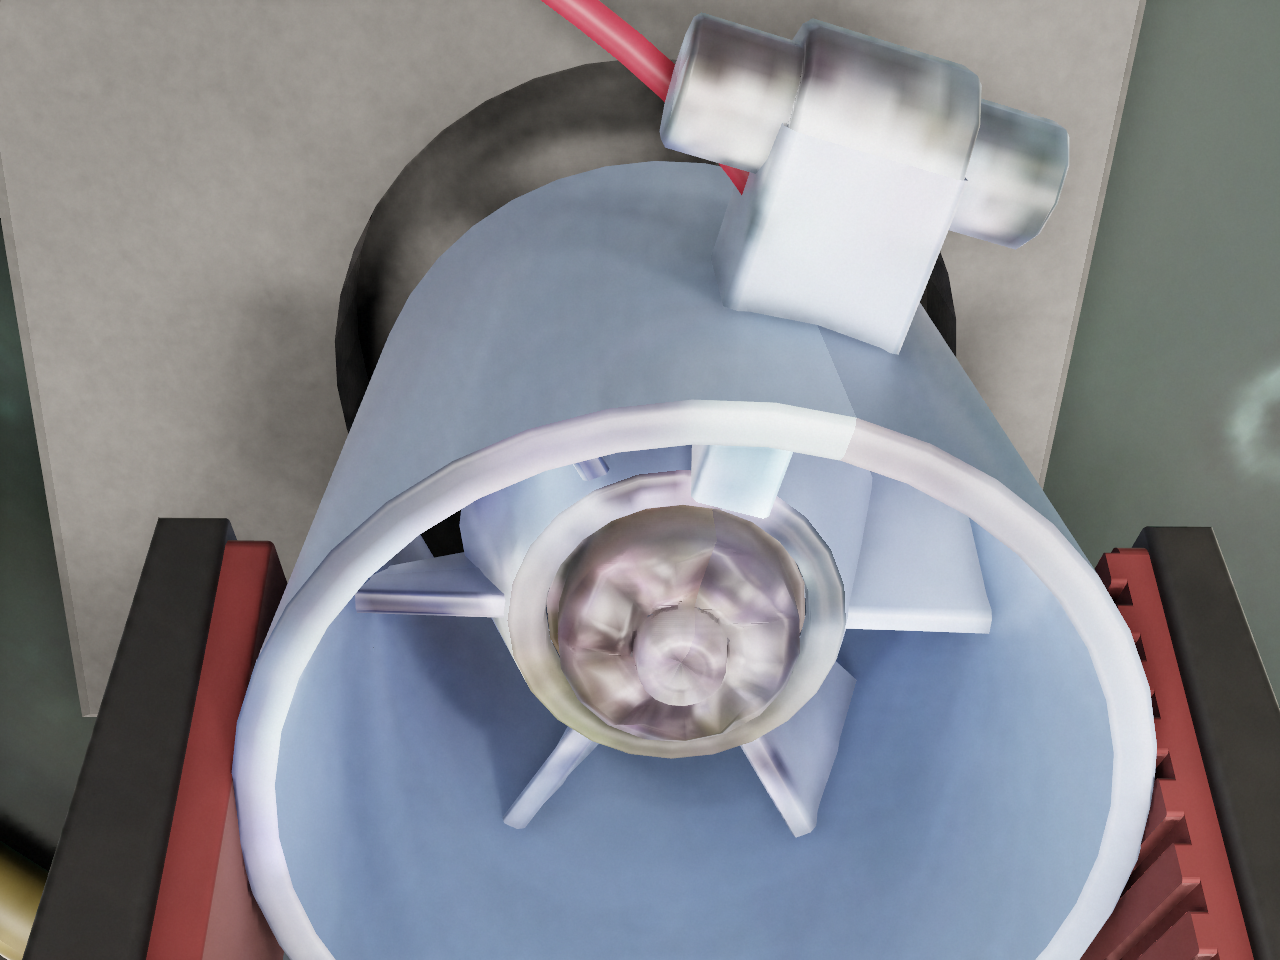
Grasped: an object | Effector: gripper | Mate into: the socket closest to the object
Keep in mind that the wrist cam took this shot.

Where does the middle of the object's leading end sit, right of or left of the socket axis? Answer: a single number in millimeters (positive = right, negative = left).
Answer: 0.7
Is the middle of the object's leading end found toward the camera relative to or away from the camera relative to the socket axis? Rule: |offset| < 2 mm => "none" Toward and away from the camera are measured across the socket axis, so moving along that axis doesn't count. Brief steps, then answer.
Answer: Leading end at (660, 446), socket at (647, 375)
Gap along the axis ≈ 4.0 mm
Pushed straight in, it lands at (659, 428)
Its miss has a component of 54.3 px away from the camera
Scale that way ≈ 9.23 px/mm
Offset = 54.3 / 9.23 = 5.9 mm
Final answer: Away
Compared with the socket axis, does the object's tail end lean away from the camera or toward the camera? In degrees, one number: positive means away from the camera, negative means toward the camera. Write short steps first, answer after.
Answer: Leading end at (660, 446)
50 mm back along its center line: (691, 773)
If it were straight, that would be at (691, 787)
The difference has a component of 13.0 px toward the camera
At about 12.02 px/mm, that's 13.0 / 12.02 = 1.1 mm
Its tail end leans asin(1.1 / 50) = 1° that way, so its leading end points away from the camera
Final answer: -1
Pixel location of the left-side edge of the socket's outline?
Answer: (339, 402)
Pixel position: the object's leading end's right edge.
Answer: (948, 421)
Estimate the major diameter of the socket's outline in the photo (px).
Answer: 621 px
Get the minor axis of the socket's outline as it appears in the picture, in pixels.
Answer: 571 px
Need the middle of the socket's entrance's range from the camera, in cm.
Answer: 13.7 cm
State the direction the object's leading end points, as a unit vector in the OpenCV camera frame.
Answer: [-0.03, -0.45, 0.89]
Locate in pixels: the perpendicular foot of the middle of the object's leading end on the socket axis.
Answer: (648, 392)
